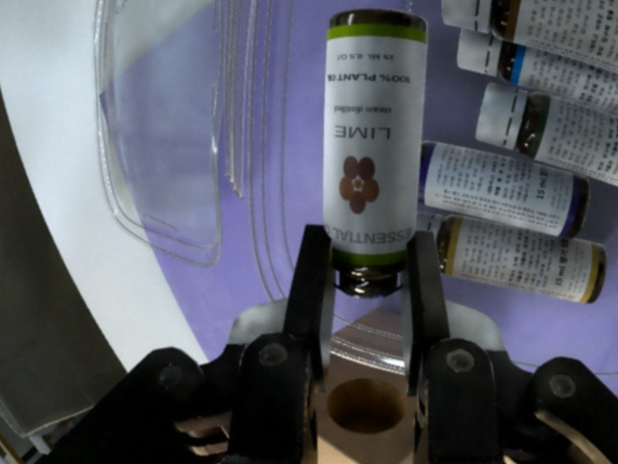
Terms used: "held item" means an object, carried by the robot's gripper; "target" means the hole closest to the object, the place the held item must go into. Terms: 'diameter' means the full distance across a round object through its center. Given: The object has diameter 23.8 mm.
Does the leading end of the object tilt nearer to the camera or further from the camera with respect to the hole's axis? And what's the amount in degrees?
nearer, 2°
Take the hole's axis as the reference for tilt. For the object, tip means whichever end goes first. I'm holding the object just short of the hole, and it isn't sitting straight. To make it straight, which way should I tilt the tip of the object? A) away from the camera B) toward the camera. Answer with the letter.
A
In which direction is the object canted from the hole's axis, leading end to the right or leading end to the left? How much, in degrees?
0°
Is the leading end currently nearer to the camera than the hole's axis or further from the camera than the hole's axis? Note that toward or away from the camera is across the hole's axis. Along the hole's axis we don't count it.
nearer
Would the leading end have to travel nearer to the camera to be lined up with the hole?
no
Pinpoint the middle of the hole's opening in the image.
(366, 404)
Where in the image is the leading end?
(368, 285)
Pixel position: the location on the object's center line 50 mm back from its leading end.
(374, 96)
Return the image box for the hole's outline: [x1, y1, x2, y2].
[326, 378, 406, 433]
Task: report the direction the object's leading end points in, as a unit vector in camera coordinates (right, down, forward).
[-0.05, 0.91, 0.40]
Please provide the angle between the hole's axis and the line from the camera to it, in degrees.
46°
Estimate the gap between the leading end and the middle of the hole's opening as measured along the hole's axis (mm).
46.9 mm
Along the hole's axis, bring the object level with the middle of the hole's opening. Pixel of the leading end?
(365, 408)
